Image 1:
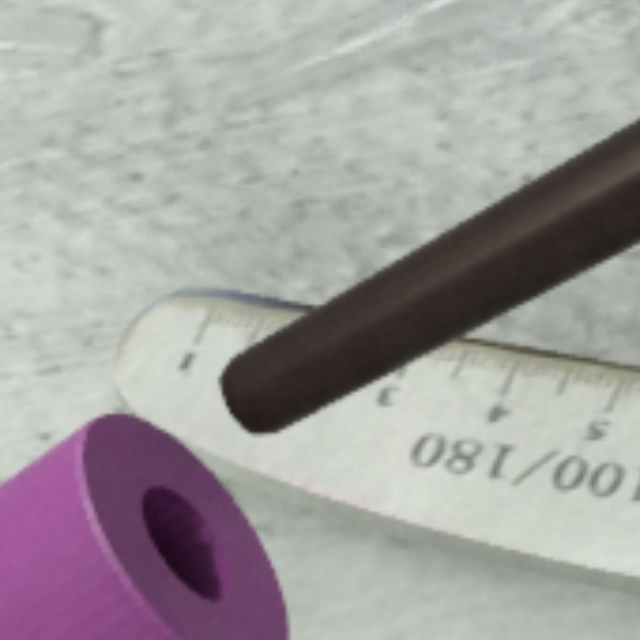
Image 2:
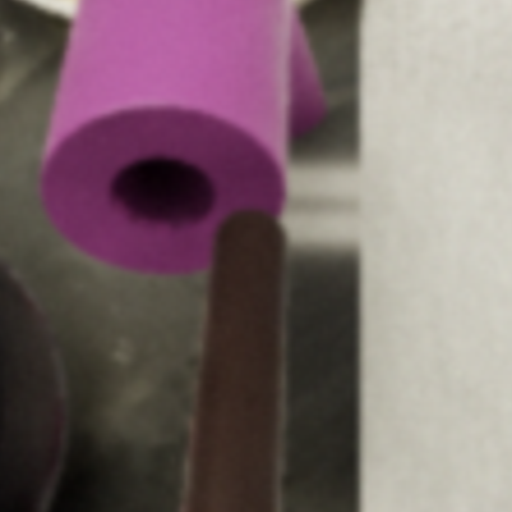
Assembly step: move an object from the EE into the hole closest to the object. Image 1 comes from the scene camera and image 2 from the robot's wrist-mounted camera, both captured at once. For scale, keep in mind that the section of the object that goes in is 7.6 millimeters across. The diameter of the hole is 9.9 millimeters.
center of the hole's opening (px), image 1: (187, 543)
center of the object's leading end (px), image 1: (234, 406)
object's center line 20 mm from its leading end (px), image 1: (454, 284)
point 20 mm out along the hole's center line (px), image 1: (392, 401)
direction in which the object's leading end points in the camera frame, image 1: [-0.81, 0.45, 0.39]
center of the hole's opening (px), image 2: (162, 195)
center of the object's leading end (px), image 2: (252, 223)
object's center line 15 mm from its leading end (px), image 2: (241, 355)
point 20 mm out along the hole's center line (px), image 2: (147, 349)
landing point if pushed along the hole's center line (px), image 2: (253, 175)
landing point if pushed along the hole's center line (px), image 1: (167, 453)

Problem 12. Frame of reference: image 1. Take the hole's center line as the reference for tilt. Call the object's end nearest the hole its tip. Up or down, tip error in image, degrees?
Up 6°

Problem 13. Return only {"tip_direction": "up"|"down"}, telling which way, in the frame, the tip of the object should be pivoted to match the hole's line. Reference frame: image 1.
{"tip_direction": "down"}

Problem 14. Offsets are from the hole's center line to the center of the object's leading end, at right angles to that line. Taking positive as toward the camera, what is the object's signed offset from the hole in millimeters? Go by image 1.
-6.3 mm

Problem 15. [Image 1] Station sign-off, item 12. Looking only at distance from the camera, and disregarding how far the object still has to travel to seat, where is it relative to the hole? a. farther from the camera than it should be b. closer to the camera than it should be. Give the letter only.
a

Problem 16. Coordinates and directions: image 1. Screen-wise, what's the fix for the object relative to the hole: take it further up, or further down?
Take it further down on the screen.

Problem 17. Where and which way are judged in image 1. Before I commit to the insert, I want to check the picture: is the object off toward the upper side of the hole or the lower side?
It's off toward the upper side in the picture.
